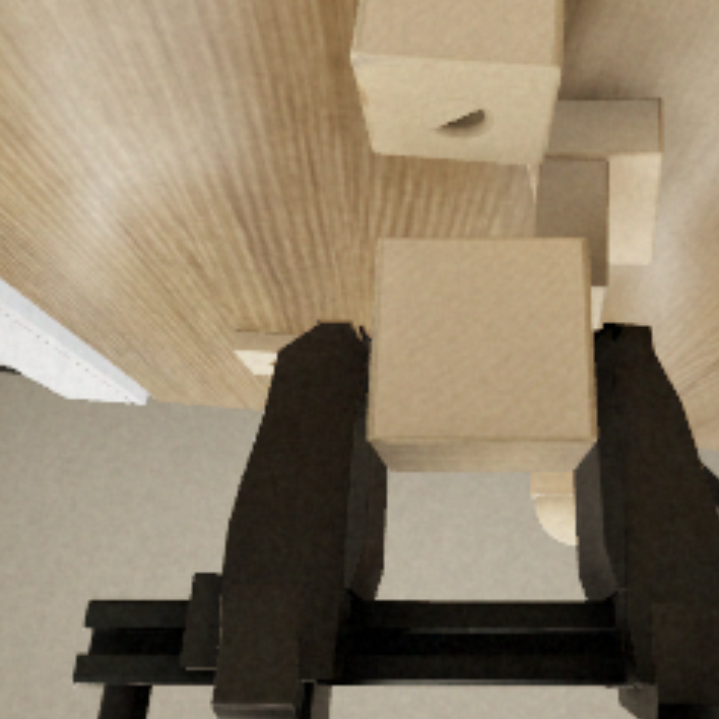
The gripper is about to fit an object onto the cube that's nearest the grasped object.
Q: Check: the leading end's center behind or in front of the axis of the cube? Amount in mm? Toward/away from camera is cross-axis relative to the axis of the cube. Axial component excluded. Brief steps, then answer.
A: Leading end at (483, 273), cube at (456, 119)
Gap along the axis ≈ 23.7 mm
Pushed straight on, it lands at (492, 144)
Its miss has a component of 22.4 px away from the viewer
Scale that way ≈ 3.11 px/mm
Offset = 22.4 / 3.11 = 7.2 mm
So: 7.2 mm behind
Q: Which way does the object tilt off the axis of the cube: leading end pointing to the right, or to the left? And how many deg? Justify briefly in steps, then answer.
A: Leading end at (483, 273)
20 mm back along its center line: (483, 395)
If it were straight, that would be at (474, 395)
The difference has a component of 9.1 px to the right
At about 6.53 px/mm, that's 9.1 / 6.53 = 1.4 mm
Its back end leans asin(1.4 / 20) = 4° that way, so its leading end points to the left
So: 4 degrees left
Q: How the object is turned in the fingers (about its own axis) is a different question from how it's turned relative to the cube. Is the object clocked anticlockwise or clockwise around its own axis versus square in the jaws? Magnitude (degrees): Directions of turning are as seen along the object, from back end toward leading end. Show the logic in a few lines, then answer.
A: Across its leading end, its midline runs from (387, 273) to (578, 273)
Square in the fingers, that would run from (387, 272) to (578, 273)
So it's rolled about 1° anticlockwise
So: 1 degree anticlockwise
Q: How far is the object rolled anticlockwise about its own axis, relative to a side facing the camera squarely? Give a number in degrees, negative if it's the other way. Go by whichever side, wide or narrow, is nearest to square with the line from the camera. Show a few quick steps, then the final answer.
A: Across its leading end, its midline runs from (387, 273) to (578, 273)
Square to the camera, that would run from (387, 273) to (578, 273)
So it's rolled about 0°
So: 0
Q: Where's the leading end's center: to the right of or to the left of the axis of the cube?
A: right
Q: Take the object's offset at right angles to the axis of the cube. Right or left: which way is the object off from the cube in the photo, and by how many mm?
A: Right, 6.4 mm
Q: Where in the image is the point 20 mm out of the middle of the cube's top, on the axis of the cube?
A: (446, 230)
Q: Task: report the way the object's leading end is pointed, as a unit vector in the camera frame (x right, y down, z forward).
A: [0.00, -0.94, 0.35]
